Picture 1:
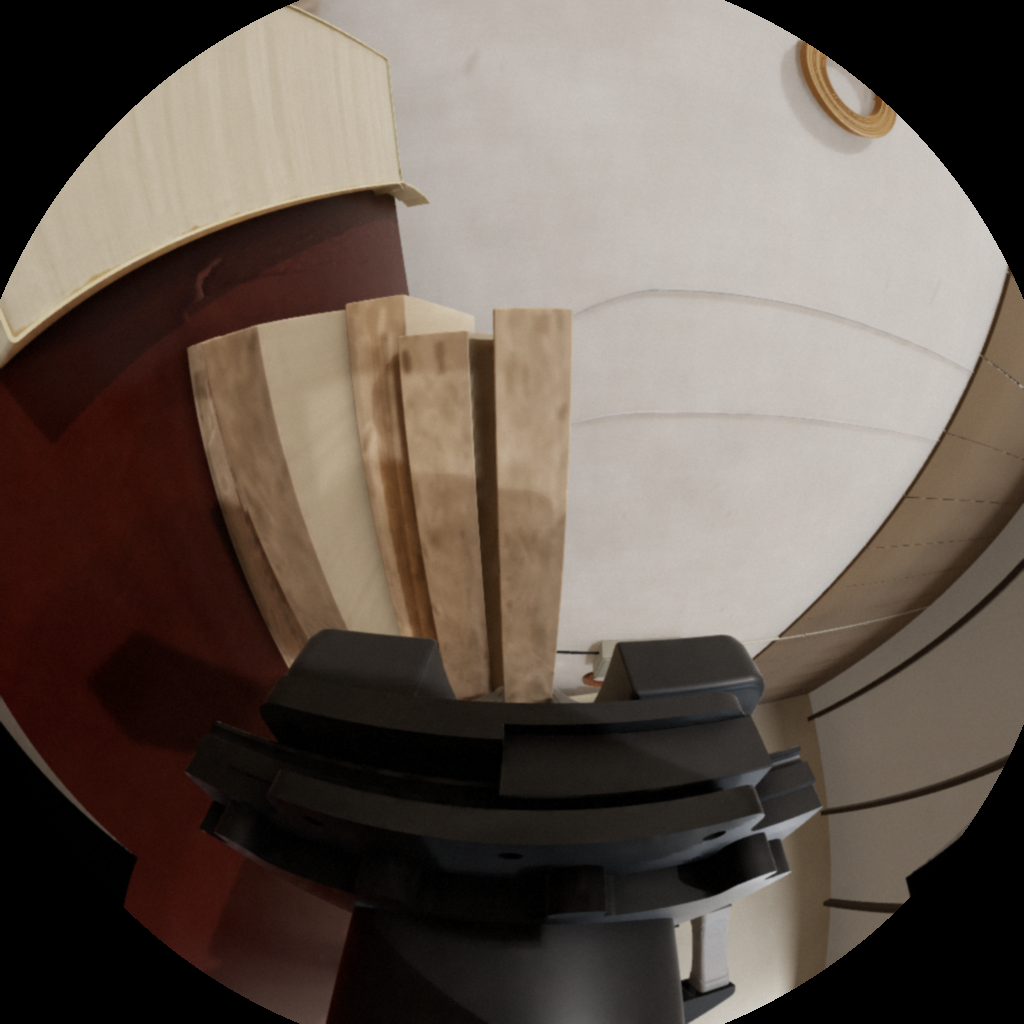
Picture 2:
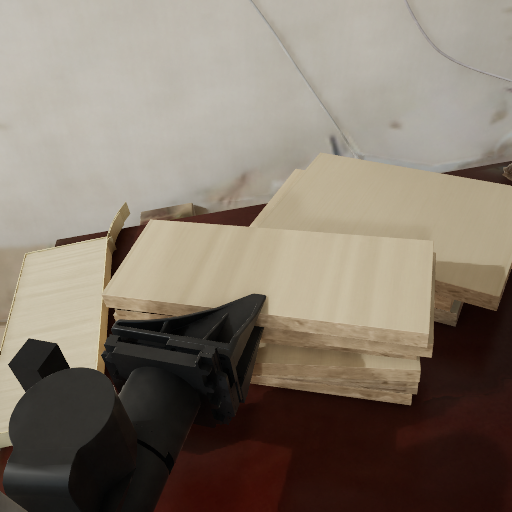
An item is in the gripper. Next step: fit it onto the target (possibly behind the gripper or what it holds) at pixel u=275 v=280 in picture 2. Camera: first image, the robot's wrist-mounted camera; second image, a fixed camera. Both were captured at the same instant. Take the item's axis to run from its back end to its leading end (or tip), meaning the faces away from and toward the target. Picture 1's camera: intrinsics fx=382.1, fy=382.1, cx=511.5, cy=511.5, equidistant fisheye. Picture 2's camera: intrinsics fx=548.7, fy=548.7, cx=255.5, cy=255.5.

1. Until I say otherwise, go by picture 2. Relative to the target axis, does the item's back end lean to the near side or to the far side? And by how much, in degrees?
0 deg
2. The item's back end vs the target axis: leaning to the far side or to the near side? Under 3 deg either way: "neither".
neither
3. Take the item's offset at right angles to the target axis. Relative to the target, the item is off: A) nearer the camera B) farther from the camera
A
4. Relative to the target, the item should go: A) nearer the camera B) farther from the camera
B
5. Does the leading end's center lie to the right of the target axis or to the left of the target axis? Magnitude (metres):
0.0052 m left
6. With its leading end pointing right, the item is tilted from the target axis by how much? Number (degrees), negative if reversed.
-1
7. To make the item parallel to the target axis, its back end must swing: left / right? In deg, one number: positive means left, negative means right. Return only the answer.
1
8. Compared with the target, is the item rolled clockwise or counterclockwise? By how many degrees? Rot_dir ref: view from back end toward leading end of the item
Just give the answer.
1 deg clockwise
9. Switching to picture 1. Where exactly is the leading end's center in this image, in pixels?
(513, 635)
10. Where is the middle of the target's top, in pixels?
(506, 634)
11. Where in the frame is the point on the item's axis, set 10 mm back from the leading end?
(534, 636)
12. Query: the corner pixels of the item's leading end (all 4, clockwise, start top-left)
(492, 308), (517, 328), (518, 708), (509, 831)
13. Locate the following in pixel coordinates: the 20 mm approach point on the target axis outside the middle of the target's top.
(546, 635)
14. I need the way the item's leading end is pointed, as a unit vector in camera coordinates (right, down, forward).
[-1.00, -0.02, 0.06]
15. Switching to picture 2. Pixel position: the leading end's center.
(269, 281)
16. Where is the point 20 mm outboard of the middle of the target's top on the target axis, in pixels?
(273, 264)
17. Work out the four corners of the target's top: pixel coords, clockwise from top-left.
(159, 234), (436, 252), (434, 344), (113, 310)
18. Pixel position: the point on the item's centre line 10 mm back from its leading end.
(268, 272)
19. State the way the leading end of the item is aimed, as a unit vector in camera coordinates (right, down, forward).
[0.12, 0.75, 0.65]
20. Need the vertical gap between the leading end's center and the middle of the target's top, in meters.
0.0039
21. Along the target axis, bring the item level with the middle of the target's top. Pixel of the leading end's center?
(270, 284)
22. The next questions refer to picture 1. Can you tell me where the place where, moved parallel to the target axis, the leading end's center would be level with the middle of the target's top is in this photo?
(505, 635)
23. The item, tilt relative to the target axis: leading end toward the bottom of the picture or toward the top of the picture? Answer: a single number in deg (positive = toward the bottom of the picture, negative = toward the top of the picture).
-1
